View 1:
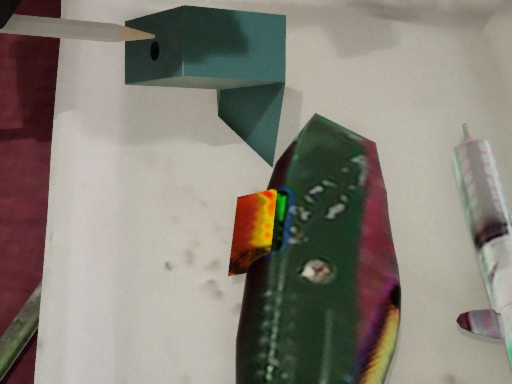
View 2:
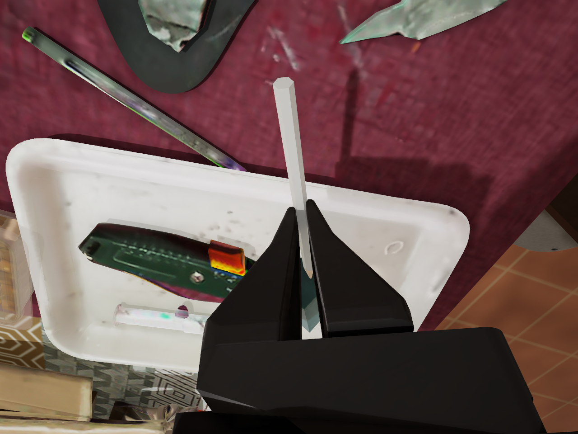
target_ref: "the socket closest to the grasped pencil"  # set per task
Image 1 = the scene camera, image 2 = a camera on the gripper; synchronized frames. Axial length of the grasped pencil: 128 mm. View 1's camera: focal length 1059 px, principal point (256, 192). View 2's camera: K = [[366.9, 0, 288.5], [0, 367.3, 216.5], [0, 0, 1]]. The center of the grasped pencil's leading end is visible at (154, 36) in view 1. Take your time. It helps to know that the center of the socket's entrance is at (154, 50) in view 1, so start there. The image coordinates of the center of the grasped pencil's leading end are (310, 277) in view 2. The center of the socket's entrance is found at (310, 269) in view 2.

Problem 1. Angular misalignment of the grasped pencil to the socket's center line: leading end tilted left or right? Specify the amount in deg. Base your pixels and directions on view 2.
left, 1 deg

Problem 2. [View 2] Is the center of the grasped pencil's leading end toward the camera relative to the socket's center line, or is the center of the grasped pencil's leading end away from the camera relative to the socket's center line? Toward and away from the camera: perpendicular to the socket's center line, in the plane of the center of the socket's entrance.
toward
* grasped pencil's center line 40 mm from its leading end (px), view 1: (40, 26)
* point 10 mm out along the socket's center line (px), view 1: (128, 48)
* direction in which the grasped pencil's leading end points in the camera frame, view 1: [0.85, 0.00, 0.52]
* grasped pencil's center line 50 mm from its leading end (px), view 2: (303, 229)
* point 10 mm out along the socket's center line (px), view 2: (309, 261)
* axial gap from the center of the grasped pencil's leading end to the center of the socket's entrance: 2.5 mm
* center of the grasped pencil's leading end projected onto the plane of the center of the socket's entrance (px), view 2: (310, 279)
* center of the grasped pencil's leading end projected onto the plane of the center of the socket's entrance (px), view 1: (160, 37)
